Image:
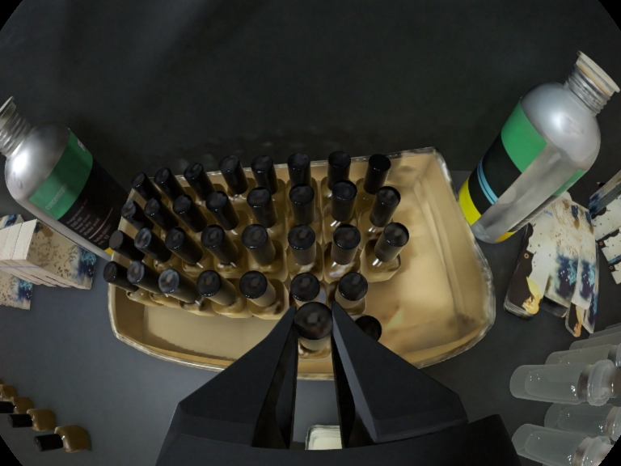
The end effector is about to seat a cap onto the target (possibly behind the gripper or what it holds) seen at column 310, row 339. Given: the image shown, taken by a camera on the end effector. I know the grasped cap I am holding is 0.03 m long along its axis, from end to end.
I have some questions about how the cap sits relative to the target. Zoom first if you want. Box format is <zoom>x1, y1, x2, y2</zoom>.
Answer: <zoom>250, 280, 350, 380</zoom>
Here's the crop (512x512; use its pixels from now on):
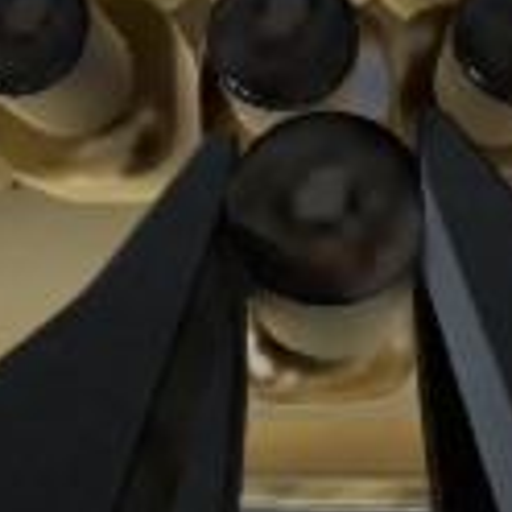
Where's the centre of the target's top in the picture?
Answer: [310, 302]
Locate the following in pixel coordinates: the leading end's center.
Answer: [330, 280]
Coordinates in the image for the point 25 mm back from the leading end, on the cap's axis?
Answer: [328, 218]
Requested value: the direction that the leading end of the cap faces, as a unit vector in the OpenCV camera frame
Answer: [0.02, 0.56, 0.83]
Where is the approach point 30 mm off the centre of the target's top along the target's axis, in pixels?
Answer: [297, 295]
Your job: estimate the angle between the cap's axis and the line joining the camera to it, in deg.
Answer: 12°
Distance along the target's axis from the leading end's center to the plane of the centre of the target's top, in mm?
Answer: Can't tell exactly when looking along the axis: roughly 0 to 13 mm. A side view would help.
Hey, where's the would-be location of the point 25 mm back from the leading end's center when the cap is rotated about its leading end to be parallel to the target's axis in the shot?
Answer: [325, 270]
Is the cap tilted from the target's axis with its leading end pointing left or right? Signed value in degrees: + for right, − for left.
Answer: -1
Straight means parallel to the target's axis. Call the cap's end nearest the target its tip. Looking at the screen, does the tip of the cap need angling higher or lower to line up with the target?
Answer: Higher
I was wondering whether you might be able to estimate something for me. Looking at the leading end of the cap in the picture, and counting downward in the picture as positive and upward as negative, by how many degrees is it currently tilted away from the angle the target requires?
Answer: +10°
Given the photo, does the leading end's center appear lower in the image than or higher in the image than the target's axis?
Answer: higher
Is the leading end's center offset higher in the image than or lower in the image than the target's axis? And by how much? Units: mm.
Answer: higher, 2.1 mm
